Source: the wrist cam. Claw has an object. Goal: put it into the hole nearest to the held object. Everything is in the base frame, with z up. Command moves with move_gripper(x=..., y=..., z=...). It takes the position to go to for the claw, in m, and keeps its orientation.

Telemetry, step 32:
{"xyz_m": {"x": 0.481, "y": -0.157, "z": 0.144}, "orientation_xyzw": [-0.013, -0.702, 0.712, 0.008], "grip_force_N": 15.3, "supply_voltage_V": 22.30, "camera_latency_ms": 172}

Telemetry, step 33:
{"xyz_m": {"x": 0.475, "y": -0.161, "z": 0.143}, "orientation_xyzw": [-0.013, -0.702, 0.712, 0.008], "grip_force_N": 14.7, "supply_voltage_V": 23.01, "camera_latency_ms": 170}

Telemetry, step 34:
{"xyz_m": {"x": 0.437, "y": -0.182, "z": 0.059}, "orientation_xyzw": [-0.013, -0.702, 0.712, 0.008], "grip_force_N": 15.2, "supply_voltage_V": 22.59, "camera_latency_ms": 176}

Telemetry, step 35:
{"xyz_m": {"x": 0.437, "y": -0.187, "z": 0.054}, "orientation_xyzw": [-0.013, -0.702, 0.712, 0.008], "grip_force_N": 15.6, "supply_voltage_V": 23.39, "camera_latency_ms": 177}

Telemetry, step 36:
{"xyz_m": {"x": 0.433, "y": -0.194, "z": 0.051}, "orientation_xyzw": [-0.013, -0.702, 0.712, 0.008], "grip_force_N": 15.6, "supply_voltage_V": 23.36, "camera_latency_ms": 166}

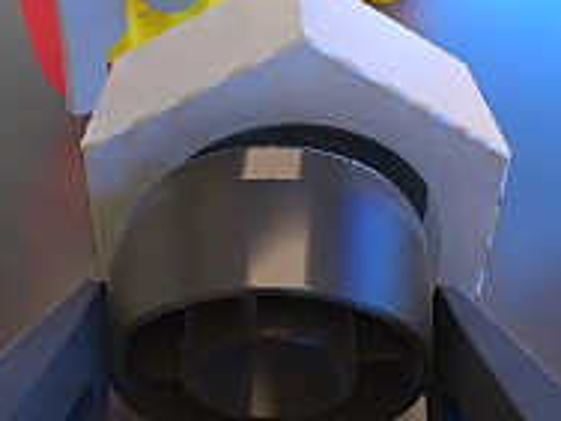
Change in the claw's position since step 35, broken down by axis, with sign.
{"x": -0.004, "y": -0.007, "z": -0.003}

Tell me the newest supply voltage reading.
23.36 V

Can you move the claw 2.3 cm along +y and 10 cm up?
move_gripper(x=0.433, y=-0.171, z=0.151)
